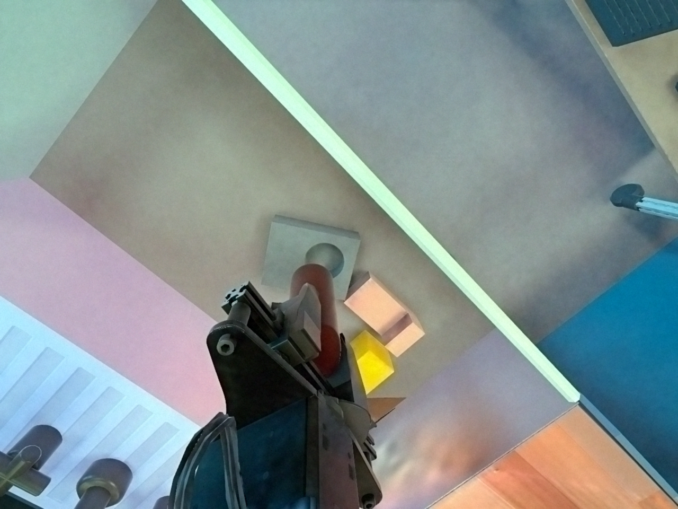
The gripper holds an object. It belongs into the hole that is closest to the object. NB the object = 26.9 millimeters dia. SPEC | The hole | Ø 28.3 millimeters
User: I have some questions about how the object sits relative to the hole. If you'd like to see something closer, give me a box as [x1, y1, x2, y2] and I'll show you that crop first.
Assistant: [260, 230, 360, 330]
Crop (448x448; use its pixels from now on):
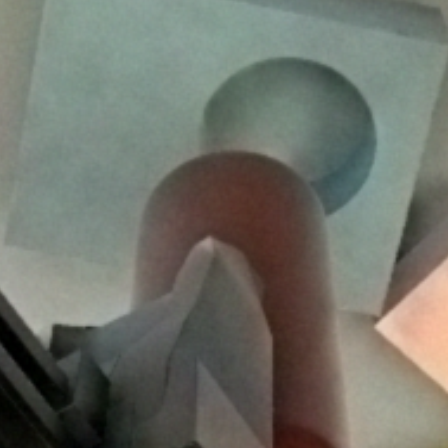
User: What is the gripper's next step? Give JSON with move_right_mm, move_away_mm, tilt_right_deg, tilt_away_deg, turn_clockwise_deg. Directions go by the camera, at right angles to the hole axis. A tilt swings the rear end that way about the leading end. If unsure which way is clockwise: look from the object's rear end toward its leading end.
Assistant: {"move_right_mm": 7.7, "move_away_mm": -4.1, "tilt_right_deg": -2, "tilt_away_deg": -4, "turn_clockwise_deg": 0}
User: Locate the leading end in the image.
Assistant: (233, 233)
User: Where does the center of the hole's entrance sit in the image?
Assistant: (287, 142)
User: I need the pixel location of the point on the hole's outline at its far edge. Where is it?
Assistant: (284, 225)
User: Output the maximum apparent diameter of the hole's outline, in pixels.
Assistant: 179 px
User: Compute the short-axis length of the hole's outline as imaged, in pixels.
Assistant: 167 px
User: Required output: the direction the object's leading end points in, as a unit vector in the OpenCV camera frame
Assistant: [-0.07, -0.40, 0.92]
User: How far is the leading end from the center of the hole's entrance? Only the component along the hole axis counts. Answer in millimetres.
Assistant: 26.4 mm
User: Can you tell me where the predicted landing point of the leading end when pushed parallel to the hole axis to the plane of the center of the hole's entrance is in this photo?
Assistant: (238, 165)
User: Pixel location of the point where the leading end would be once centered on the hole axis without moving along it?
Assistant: (288, 208)
